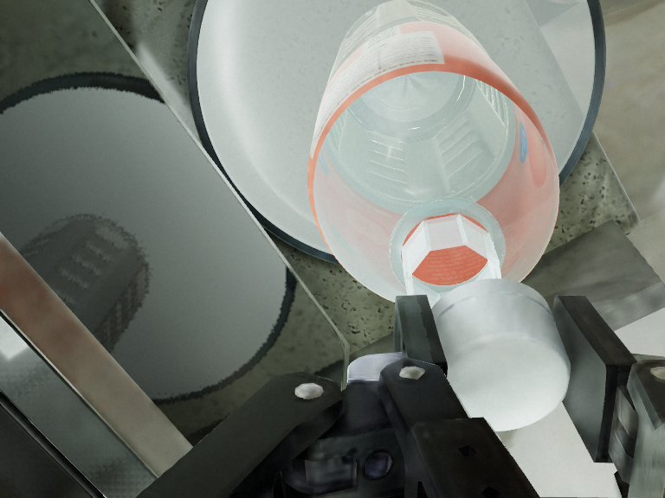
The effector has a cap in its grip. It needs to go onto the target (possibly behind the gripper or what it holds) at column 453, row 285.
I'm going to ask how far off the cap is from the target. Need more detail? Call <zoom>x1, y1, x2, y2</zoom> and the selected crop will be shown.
<zoom>380, 160, 630, 410</zoom>
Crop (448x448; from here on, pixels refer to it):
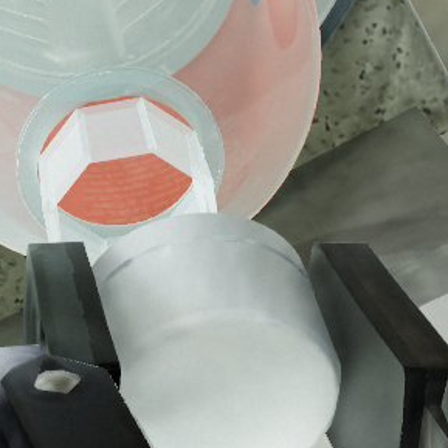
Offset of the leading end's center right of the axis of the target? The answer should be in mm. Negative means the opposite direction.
+5.7
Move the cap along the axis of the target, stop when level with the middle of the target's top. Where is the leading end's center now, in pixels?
[181, 265]
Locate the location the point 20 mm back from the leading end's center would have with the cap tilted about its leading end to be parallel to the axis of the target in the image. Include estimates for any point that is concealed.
[214, 388]
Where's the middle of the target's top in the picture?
[131, 225]
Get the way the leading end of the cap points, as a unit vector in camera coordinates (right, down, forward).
[0.01, -0.56, 0.83]
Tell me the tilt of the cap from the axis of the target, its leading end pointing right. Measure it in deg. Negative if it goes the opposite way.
0
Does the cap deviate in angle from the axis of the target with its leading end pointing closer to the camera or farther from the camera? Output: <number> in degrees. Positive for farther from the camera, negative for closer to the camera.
-10
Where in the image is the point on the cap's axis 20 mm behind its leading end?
[220, 408]
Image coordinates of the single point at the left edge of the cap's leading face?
[79, 326]
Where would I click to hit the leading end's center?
[191, 302]
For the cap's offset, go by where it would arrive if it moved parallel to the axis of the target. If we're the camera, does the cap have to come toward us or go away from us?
toward us
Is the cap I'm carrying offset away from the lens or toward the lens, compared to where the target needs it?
It's offset away from the lens.
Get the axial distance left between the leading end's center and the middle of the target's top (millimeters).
10.3 mm
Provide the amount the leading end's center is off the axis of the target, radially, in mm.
9.9 mm
